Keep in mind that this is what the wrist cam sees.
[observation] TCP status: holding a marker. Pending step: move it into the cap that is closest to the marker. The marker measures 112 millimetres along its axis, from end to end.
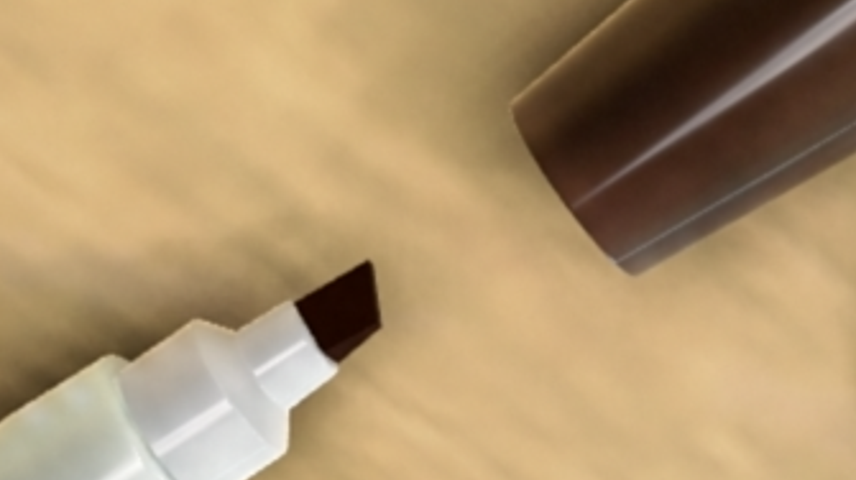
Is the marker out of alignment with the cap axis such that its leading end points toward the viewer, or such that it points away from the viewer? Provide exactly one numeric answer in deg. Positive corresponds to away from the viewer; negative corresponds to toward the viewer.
6
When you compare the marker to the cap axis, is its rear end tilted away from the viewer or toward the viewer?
toward
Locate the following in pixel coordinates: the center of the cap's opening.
(572, 190)
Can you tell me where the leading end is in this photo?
(382, 280)
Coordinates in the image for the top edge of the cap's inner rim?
(515, 110)
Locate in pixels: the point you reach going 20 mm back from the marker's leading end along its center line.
(169, 426)
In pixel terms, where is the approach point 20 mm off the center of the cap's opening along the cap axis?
(347, 349)
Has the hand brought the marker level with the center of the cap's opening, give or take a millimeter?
no
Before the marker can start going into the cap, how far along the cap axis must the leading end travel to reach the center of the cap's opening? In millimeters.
15.2 mm
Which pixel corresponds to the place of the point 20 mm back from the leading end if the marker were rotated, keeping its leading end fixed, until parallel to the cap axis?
(178, 425)
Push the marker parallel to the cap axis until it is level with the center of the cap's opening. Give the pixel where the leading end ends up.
(553, 158)
